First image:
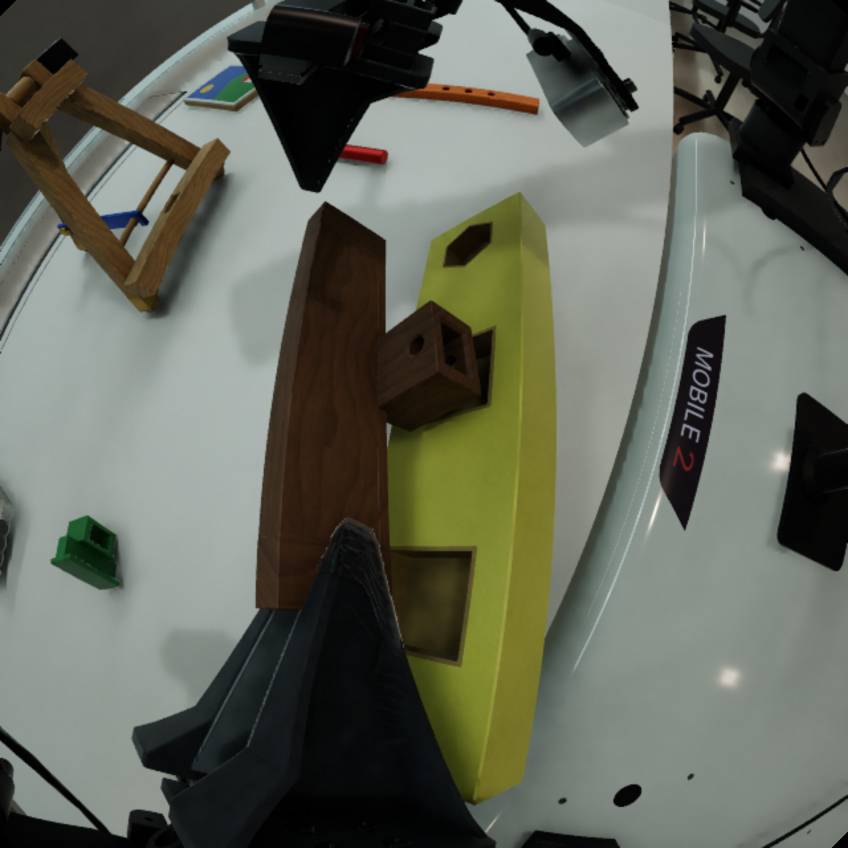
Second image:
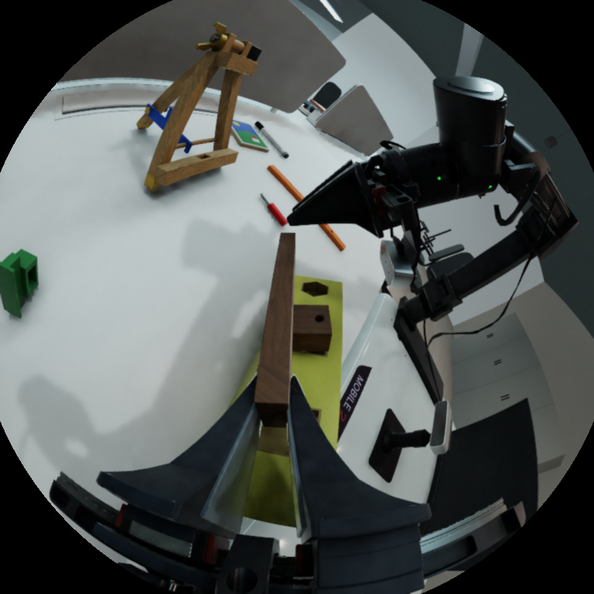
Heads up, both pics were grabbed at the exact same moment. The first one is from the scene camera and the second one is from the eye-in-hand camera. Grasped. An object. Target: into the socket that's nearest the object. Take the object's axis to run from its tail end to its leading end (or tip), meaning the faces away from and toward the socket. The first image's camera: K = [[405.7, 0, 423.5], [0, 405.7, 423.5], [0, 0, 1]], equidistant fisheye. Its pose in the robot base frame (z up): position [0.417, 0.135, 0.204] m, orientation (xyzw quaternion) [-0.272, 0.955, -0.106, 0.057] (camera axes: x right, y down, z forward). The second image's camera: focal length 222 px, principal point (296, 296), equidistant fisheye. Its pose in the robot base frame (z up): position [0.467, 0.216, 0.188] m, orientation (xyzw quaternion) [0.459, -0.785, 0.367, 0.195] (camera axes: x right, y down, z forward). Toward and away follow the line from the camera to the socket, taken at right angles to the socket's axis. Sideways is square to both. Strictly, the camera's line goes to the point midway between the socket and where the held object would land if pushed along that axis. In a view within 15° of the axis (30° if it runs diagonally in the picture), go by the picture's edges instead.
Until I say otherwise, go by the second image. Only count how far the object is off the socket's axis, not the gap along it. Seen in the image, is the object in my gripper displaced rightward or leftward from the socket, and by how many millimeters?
Rightward, 0.9 mm
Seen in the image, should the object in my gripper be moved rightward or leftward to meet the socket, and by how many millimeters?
Leftward, 0.9 mm
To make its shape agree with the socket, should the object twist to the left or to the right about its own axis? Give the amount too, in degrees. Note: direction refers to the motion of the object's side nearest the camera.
left, 9°
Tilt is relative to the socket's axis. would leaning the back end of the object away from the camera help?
yes
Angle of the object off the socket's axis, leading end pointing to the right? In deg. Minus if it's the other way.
3
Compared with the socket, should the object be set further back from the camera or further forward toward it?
Further back
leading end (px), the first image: (440, 380)
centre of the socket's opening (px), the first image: (450, 377)
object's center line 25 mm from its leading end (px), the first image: (385, 351)
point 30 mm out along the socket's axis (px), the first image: (391, 332)
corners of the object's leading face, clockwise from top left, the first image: (407, 367), (471, 326), (482, 396), (410, 432)
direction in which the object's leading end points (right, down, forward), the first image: [0.70, 0.29, 0.65]
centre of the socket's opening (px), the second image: (305, 337)
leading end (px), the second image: (306, 336)
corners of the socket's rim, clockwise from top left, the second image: (287, 321), (328, 328), (325, 355), (278, 347)
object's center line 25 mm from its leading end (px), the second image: (307, 312)
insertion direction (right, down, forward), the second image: [-0.07, 0.83, 0.55]
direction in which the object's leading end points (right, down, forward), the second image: [-0.01, 0.76, 0.65]
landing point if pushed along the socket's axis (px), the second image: (305, 341)
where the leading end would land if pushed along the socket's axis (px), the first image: (451, 387)
